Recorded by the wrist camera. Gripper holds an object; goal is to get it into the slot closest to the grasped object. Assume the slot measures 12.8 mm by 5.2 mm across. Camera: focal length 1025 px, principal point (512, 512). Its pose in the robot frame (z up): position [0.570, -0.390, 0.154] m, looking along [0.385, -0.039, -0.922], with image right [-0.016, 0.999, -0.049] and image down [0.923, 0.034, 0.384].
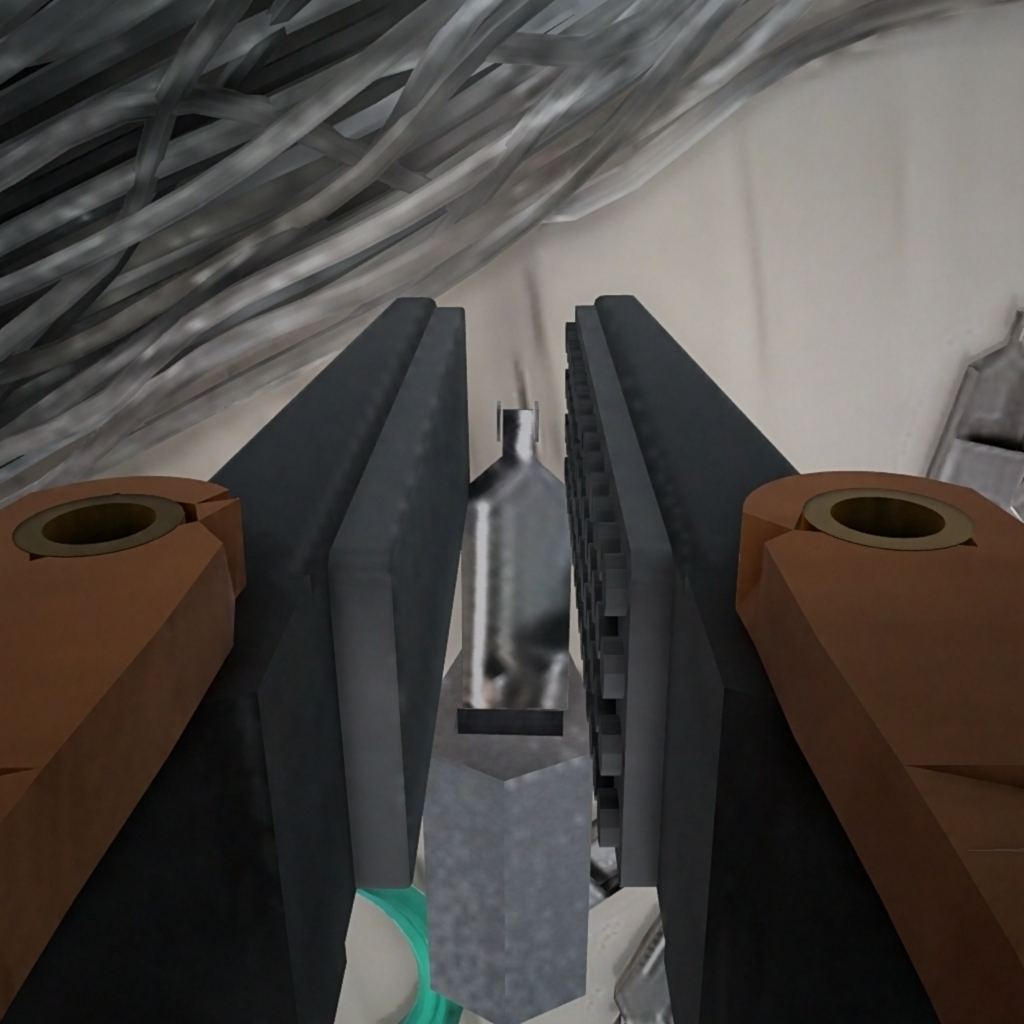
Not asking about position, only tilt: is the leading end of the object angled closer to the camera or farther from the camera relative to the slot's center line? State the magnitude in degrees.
4° closer

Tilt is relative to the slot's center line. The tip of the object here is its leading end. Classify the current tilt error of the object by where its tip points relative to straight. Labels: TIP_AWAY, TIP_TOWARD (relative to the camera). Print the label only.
TIP_TOWARD

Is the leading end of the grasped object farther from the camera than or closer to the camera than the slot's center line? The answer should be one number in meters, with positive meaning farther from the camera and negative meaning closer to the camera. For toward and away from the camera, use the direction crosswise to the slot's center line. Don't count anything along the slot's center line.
0.000

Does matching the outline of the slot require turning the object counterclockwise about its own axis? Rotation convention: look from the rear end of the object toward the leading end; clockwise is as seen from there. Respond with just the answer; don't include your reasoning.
No

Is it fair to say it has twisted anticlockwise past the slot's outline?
Yes

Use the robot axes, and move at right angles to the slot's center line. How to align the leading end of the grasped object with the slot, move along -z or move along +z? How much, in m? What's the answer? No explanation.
0.000 m

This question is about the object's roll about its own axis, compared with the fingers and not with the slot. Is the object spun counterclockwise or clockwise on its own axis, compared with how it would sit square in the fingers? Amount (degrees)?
1° counterclockwise

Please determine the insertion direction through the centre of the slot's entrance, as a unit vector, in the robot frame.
[1.00, 0.02, 0.00]

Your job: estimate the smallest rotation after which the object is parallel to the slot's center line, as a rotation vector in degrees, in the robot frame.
[0, 4, 0]

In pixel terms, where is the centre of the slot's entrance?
(509, 722)

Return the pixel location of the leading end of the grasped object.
(515, 699)

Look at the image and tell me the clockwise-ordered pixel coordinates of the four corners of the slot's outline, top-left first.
(457, 708), (563, 711), (563, 736), (452, 733)

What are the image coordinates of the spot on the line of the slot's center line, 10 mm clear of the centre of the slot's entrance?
(508, 647)

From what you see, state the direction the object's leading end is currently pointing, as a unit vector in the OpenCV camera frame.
[-0.01, 0.95, 0.31]

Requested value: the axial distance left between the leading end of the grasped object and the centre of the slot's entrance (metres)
0.003

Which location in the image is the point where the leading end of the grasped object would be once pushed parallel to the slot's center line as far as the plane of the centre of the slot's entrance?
(515, 719)
